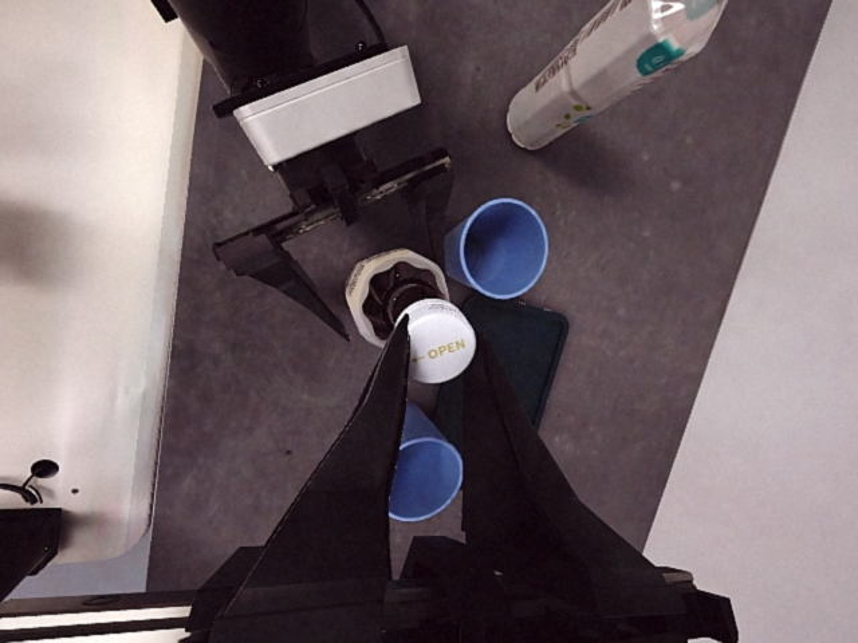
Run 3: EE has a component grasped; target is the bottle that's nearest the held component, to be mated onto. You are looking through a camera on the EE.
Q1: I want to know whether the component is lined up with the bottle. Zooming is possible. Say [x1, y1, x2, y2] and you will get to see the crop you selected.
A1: [360, 270, 500, 410]
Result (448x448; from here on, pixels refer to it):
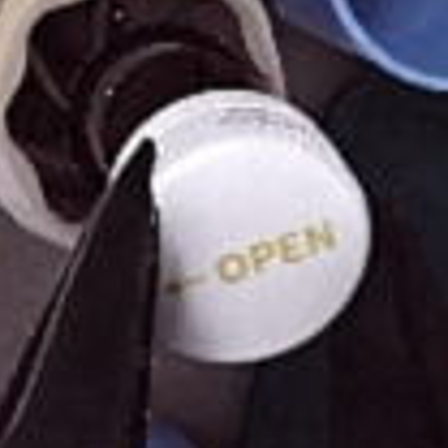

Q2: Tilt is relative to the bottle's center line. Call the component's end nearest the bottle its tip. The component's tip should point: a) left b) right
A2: a

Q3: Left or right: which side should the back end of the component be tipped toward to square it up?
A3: Right

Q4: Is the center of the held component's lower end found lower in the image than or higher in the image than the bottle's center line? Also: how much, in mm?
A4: lower, 6 mm

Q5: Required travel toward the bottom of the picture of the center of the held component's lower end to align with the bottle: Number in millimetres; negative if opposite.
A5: -6

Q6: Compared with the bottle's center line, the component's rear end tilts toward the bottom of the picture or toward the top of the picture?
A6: down

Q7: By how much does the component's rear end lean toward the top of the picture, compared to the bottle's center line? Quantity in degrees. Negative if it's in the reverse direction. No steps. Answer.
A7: -14

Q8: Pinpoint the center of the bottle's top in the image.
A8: (185,134)

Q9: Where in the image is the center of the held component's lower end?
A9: (223,199)

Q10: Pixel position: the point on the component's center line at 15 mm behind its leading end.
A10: (248,258)

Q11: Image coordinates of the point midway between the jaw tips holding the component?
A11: (240,189)

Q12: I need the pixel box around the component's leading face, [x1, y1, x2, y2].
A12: [105, 89, 336, 299]

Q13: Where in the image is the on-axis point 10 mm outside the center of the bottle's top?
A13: (203,145)

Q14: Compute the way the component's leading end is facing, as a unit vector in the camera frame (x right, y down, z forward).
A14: [-0.18, -0.41, 0.89]

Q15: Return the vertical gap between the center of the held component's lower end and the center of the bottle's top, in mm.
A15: 18 mm

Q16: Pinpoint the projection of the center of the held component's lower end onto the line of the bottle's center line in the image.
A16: (218,154)

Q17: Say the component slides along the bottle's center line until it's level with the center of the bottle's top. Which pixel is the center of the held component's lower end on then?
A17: (189,173)

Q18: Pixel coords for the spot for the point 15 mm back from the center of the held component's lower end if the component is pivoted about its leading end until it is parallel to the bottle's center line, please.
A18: (260,227)
